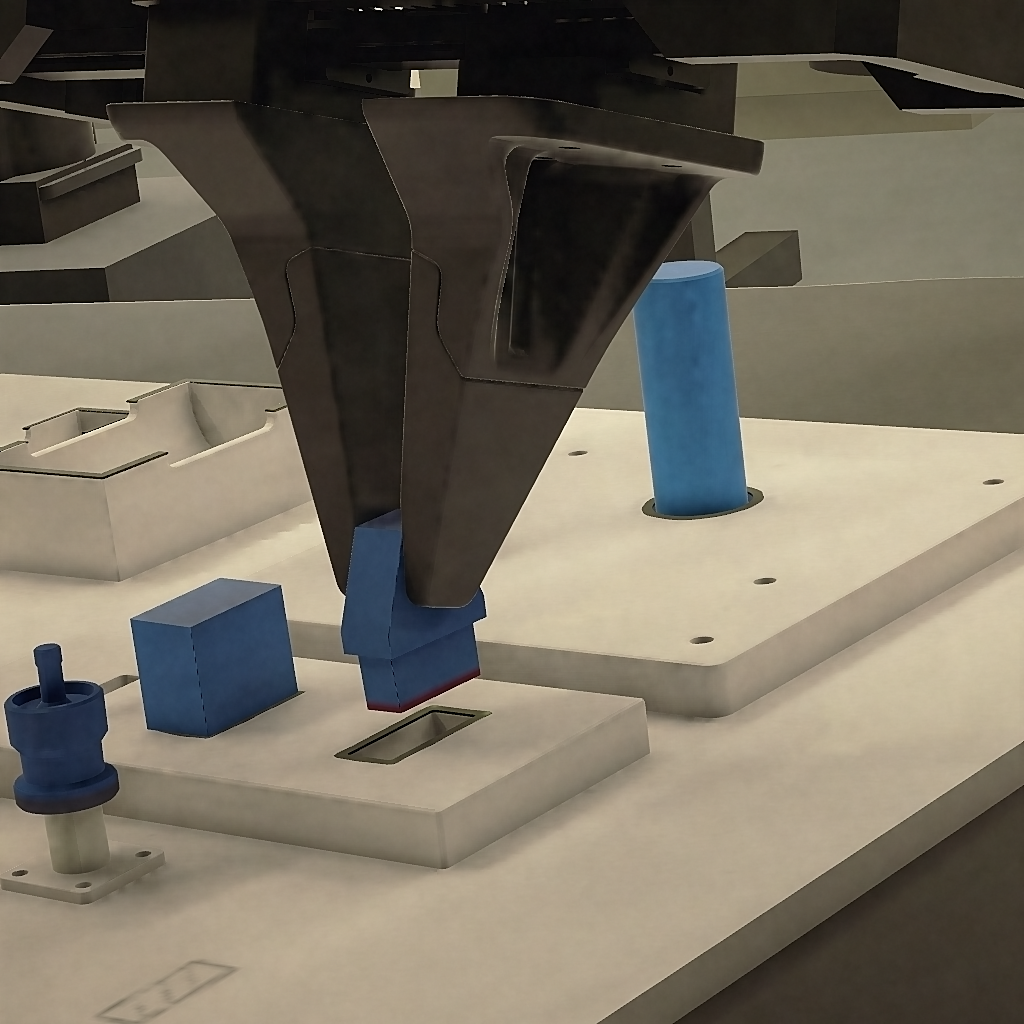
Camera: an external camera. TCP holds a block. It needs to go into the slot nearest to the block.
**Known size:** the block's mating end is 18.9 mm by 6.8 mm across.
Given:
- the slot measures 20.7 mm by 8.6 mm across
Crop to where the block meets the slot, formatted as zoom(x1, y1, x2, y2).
zoom(290, 470, 630, 810)
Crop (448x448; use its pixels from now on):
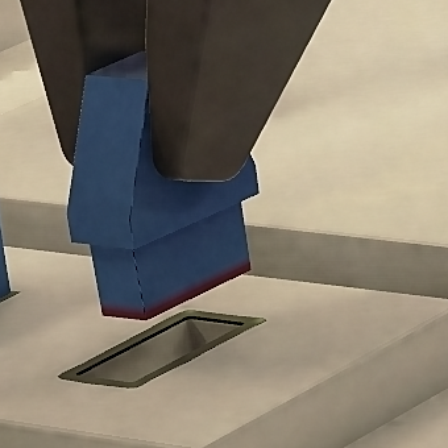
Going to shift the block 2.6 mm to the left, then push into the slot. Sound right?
Yes. It's already straight, so go ahead.
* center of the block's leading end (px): (176, 293)
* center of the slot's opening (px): (160, 348)
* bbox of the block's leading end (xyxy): [100, 265, 251, 322]
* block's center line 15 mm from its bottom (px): (158, 164)
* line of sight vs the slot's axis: 72 degrees
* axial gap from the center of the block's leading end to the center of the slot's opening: 6.1 mm
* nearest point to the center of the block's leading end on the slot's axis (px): (153, 297)
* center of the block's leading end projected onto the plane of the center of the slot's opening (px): (183, 344)
